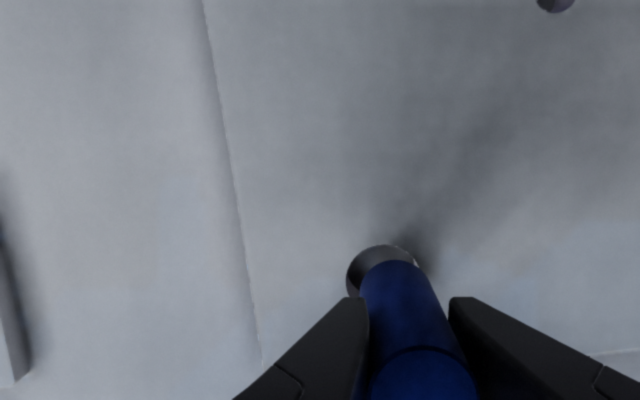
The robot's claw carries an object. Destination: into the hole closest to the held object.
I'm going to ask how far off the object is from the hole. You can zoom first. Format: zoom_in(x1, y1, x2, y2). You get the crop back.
zoom_in(260, 140, 520, 400)
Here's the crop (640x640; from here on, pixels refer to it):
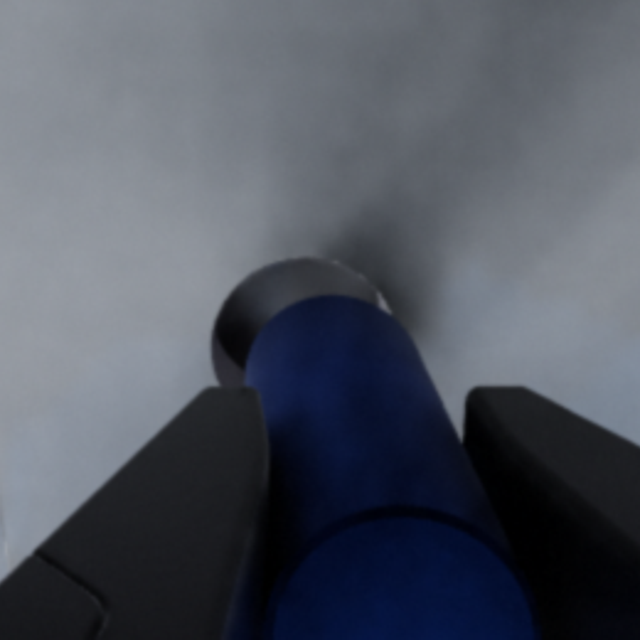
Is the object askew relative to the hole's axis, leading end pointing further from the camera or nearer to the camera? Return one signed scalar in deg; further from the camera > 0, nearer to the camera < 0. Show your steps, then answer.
If it were straight, the object would be seen about 19° from end-on
It's seen about 18° from end-on
Its back end leans 19 - 18 = 1° nearer to the camera, so its leading end points further from the camera
So: 1
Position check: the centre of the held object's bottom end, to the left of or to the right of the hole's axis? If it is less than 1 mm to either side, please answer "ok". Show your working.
Leading end at [333, 377], hole at [303, 347]
Gap along the axis ≈ 5.7 mm
Pushed straight in, it lands at [328, 358]
Its miss has a component of 21.6 px to the right
Scale that way ≈ 10.69 px/mm
Offset = 21.6 / 10.69 = 2.0 mm
So: Right
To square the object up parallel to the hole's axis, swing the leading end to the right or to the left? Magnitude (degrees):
0°
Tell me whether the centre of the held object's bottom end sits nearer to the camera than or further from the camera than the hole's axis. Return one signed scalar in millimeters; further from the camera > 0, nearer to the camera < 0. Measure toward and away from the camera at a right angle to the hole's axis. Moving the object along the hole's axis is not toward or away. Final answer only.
1.6
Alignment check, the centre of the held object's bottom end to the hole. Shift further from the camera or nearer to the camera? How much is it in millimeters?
1.6 mm nearer
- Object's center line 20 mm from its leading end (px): [355, 456]
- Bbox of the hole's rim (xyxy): [211, 259, 393, 434]
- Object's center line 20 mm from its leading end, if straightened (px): [356, 461]
